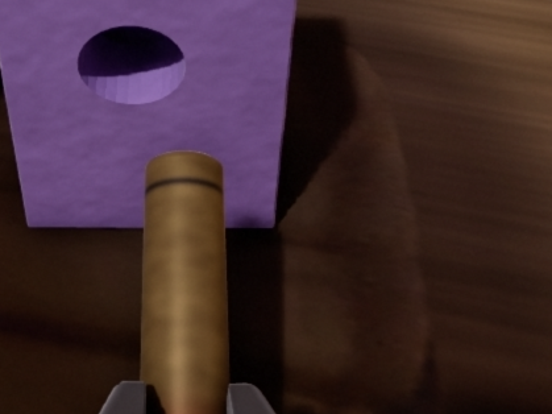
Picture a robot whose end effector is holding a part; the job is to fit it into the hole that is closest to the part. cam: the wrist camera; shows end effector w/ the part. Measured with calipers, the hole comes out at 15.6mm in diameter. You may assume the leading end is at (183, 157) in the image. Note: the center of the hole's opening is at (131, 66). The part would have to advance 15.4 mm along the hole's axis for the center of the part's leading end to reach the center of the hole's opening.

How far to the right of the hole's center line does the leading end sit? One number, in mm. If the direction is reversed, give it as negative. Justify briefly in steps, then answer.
Leading end at (183, 157), hole at (131, 66)
Gap along the axis ≈ 15.4 mm
Pushed straight in, it lands at (183, 75)
Its miss has a component of 52.4 px right
Scale that way ≈ 6.9 px/mm
Offset = 52.4 / 6.9 = 7.6 mm
Answer: 7.6
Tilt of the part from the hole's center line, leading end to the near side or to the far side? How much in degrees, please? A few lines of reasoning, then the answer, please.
If it were straight, the part would be seen about 50° from end-on
It's seen about 65° from end-on
Its tail end leans 65 - 50 = 15° to the far side, so its leading end points to the near side
Answer: 15° to the near side
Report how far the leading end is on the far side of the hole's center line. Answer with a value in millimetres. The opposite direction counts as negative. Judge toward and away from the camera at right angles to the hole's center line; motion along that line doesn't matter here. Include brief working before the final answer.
Leading end at (183, 157), hole at (131, 66)
Gap along the axis ≈ 15.4 mm
Pushed straight in, it lands at (183, 75)
Its miss has a component of 7.5 px to the far side
Scale that way ≈ 4.96 px/mm
Offset = 7.5 / 4.96 = 1.5 mm
Answer: 1.5
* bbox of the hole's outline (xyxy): [77, 25, 185, 104]
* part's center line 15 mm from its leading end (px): (184, 270)
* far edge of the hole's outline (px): (131, 104)
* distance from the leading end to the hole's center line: 7.7 mm
